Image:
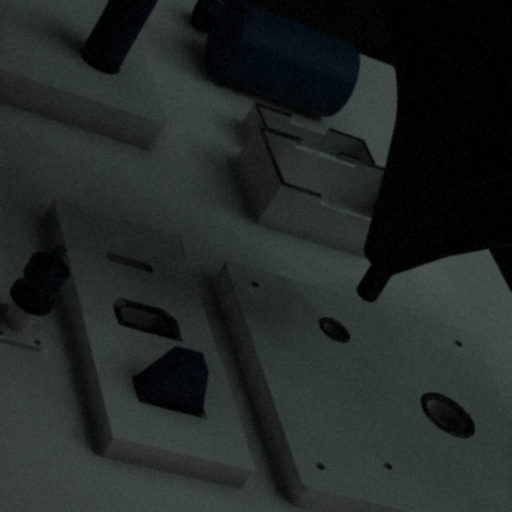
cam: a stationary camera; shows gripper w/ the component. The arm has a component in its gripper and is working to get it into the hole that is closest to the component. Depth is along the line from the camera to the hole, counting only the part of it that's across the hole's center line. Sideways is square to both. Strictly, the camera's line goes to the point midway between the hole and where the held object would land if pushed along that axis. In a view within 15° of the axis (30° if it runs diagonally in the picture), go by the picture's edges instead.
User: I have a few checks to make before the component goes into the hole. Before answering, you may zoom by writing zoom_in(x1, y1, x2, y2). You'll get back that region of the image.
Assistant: zoom_in(290, 230, 430, 370)
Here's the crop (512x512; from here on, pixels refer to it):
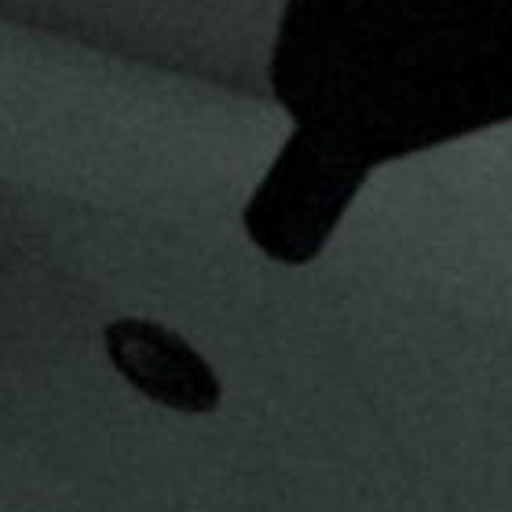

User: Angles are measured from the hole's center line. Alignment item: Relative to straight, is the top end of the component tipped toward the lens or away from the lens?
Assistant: The top end is tipped 10° toward the lens.

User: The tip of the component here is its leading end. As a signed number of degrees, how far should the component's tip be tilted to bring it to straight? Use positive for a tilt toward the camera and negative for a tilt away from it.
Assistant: +10°

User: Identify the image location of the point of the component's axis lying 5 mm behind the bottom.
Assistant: [301, 198]

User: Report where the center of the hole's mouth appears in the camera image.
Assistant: [162, 364]

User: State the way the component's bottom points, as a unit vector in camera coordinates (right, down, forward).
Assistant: [-0.39, 0.69, 0.61]

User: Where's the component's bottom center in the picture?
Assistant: [279, 234]

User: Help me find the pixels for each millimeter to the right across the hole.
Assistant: 10.4

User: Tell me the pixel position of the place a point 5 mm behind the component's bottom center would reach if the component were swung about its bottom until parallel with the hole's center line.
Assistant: [306, 195]

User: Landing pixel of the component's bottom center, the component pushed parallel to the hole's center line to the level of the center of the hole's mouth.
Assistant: [172, 388]

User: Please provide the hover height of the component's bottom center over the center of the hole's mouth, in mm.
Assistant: 20.1

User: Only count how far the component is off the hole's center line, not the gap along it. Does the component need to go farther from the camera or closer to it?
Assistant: Farther from the camera, by 2.8 mm.

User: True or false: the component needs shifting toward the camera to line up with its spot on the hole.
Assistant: False
